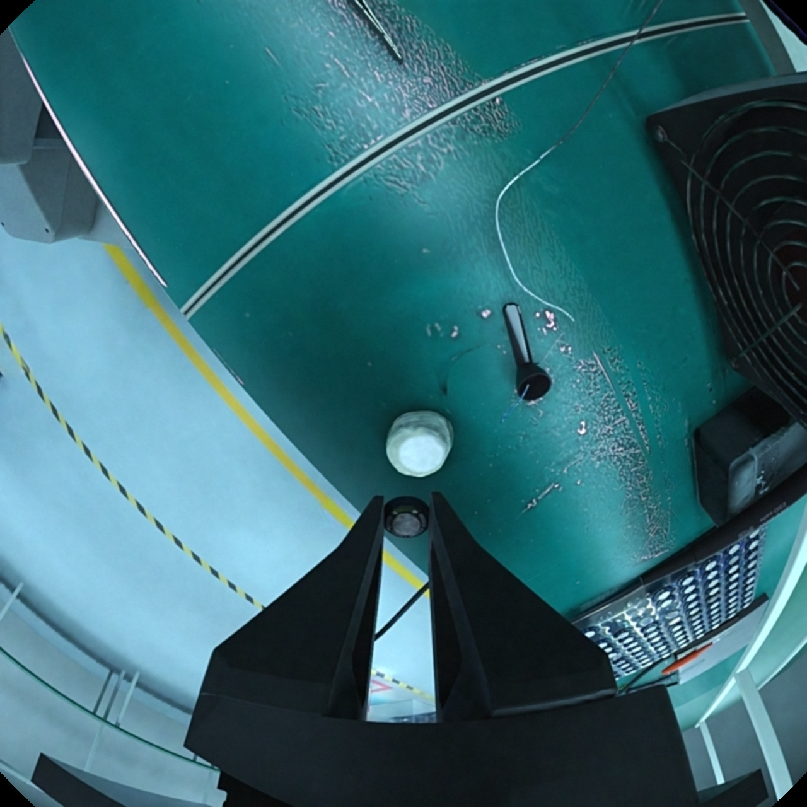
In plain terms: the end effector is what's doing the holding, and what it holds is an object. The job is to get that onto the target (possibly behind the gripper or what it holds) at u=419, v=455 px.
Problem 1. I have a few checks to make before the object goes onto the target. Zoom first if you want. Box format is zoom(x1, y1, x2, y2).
zoom(340, 420, 480, 560)
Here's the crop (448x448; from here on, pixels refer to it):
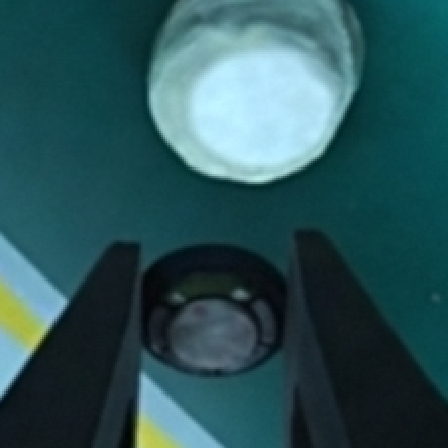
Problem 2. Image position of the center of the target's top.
(253, 115)
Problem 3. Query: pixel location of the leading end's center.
(212, 303)
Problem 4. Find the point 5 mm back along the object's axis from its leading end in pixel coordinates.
(212, 337)
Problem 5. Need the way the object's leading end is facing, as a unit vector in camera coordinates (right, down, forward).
[0.02, -0.42, 0.91]
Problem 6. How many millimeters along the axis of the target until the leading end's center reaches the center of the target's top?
30.1 mm
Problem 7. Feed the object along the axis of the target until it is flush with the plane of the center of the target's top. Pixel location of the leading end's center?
(214, 125)
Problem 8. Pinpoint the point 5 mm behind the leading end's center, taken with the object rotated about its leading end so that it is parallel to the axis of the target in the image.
(212, 339)
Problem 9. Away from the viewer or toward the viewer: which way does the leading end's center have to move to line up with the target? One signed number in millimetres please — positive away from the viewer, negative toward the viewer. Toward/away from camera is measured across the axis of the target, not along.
-1.5
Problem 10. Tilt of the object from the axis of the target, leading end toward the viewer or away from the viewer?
away
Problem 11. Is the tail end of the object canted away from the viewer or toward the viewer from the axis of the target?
toward
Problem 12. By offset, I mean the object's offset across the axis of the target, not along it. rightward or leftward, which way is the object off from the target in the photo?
leftward
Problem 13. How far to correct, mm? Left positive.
-4.7 mm
